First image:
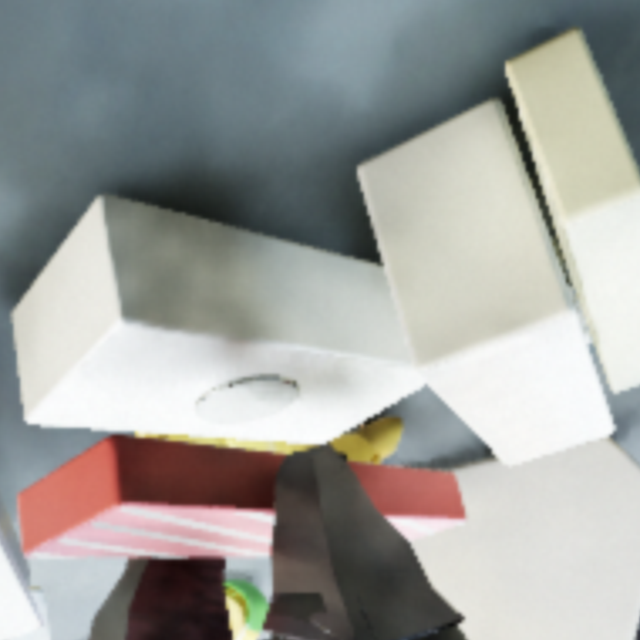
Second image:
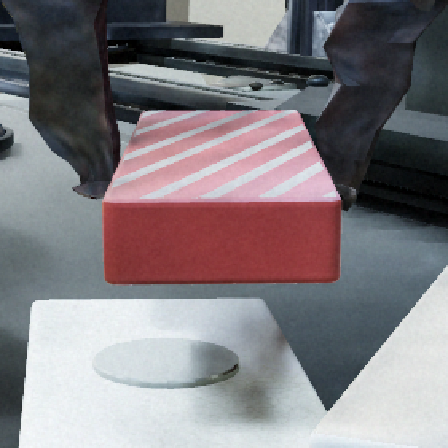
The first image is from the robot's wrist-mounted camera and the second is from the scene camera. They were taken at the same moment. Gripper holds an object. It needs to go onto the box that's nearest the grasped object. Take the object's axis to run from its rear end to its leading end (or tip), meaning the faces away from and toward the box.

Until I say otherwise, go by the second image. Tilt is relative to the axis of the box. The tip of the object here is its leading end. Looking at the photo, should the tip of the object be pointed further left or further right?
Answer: It should be pointed further left.

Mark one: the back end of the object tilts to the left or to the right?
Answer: left

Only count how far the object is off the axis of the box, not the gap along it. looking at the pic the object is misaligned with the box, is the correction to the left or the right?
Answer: to the left

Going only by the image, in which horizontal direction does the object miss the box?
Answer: Rightward

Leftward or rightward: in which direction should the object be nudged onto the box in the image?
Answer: Leftward

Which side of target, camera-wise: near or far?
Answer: Far.

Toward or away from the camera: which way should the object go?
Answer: Toward the camera
